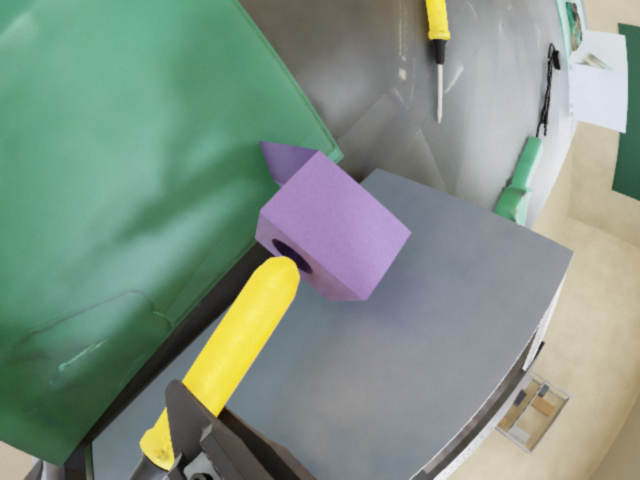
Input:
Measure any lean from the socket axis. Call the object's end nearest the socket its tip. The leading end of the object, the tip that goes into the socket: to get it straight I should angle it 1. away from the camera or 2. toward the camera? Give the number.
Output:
2

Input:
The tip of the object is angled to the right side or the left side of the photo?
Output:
It is angled to the left side.
